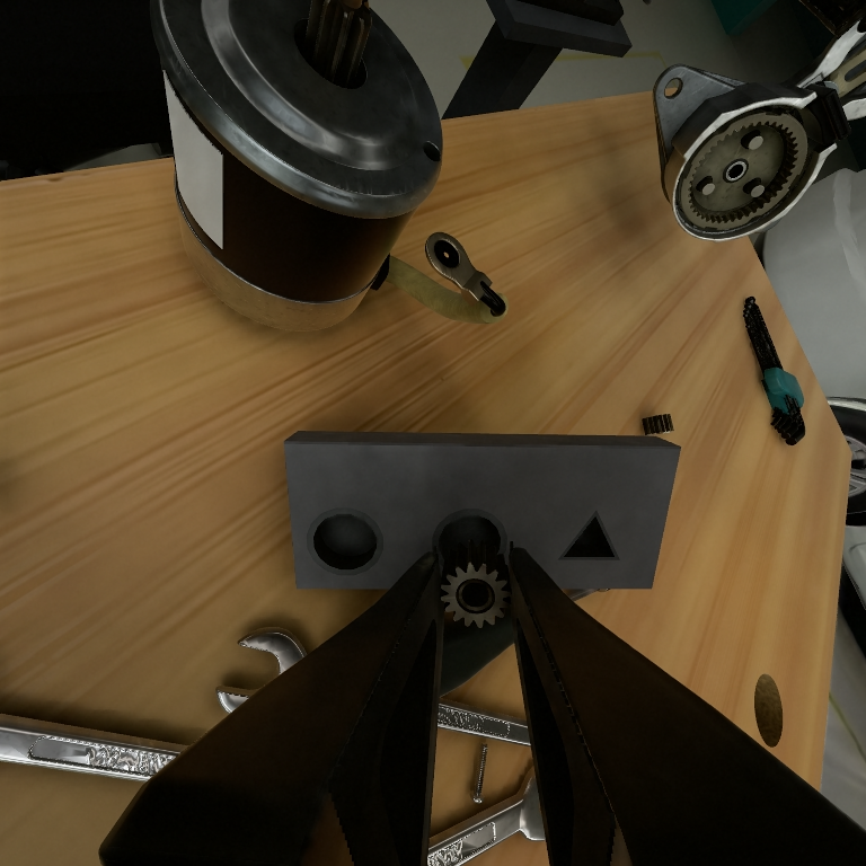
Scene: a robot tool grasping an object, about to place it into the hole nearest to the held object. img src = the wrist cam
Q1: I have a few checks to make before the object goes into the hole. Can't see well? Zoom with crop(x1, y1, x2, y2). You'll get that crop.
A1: crop(400, 460, 560, 620)
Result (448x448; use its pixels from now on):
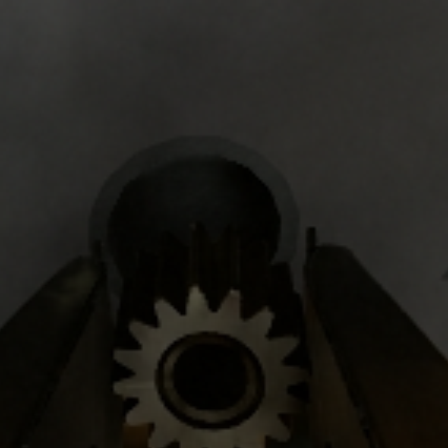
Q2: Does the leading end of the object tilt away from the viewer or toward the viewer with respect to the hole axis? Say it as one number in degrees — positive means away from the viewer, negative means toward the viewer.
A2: +6
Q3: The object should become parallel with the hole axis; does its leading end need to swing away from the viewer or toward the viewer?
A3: toward
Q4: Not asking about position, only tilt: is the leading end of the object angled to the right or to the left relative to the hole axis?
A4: right
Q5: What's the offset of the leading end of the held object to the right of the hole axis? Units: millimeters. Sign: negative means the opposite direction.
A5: 0
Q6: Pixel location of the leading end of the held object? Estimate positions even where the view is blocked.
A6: (210, 303)
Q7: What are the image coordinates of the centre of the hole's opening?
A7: (194, 232)
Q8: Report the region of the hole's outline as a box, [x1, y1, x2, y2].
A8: [107, 154, 280, 307]
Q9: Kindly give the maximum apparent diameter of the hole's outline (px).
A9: 175 px
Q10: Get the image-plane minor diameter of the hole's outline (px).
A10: 152 px
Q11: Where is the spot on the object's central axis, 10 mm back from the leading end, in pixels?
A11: (209, 361)
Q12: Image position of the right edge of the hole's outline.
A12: (279, 213)
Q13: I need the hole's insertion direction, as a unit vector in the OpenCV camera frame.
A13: [-0.03, -0.25, 0.97]
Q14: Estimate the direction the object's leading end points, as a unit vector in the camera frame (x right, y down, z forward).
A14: [0.12, -0.18, 0.98]
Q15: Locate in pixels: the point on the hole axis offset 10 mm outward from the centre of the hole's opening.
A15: (206, 283)
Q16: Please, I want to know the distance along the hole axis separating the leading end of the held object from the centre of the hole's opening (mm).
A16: 13 mm
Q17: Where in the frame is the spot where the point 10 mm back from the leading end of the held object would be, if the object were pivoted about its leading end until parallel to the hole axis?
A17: (225, 369)
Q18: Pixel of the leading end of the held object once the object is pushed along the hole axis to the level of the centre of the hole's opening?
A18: (194, 232)
